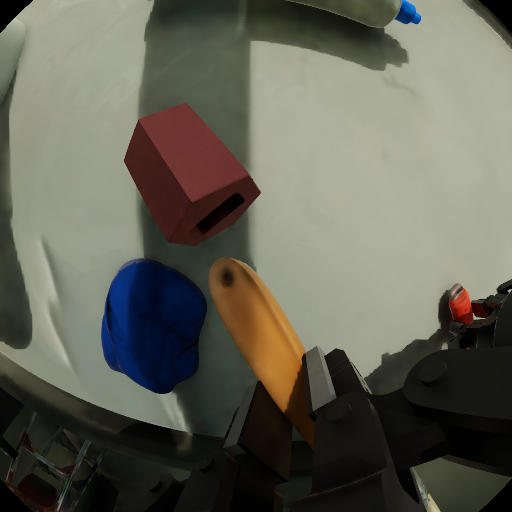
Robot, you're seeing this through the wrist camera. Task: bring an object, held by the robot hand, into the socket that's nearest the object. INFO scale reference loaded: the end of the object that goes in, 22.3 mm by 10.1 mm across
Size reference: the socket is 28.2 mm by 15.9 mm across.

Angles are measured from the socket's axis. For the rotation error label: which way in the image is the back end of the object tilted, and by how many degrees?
Left, 3.1°
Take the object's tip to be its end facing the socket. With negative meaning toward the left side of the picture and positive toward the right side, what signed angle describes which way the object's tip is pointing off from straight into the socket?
+3.1°
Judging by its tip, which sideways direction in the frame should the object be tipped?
Left
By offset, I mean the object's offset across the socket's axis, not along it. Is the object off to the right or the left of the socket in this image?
The left
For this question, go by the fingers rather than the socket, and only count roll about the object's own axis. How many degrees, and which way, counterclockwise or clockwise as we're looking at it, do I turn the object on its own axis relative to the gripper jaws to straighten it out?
7.4 degrees clockwise
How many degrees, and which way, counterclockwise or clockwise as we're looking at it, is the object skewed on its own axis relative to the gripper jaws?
7.4 degrees counterclockwise
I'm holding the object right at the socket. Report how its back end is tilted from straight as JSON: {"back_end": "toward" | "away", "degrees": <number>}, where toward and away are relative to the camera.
{"back_end": "toward", "degrees": 17.5}
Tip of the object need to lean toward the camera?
Yes
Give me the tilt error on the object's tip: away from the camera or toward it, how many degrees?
Away from the camera, 17.5°
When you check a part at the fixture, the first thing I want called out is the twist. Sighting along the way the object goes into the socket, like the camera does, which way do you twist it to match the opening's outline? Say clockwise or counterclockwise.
clockwise
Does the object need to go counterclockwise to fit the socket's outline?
No
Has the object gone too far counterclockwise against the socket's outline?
Yes
